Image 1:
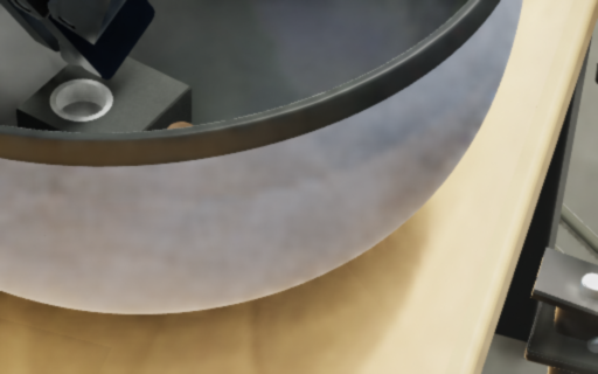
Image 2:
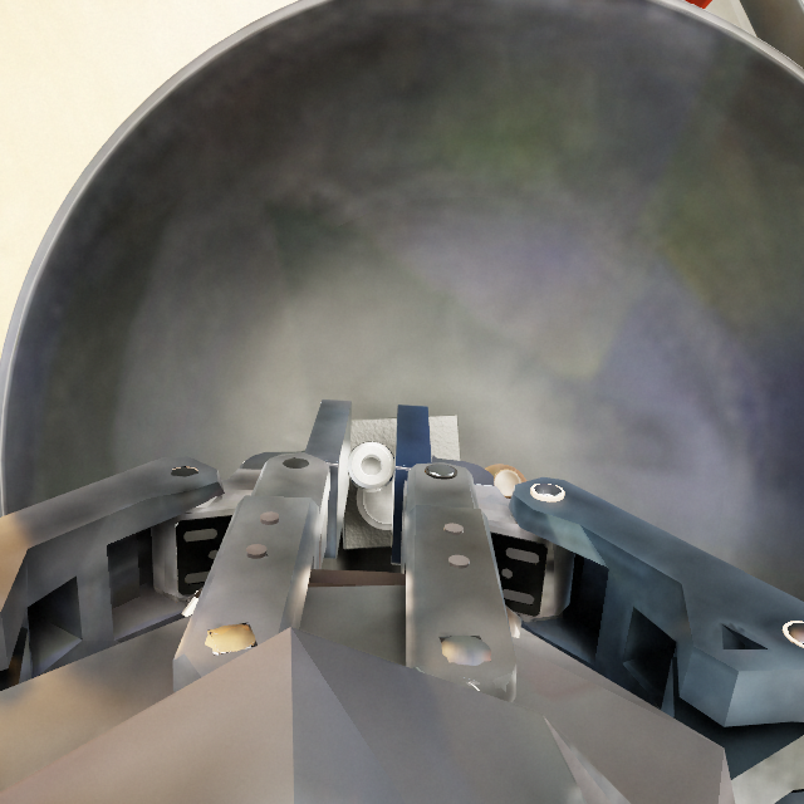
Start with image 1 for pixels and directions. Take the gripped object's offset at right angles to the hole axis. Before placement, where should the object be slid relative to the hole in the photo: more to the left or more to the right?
It should be slid more to the left.
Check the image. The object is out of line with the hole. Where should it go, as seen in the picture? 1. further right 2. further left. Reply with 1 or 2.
2
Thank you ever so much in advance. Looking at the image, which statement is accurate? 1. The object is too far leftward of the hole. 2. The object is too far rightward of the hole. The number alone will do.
2
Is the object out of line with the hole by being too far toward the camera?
No
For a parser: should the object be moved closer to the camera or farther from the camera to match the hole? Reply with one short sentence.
It should be moved closer to the camera.
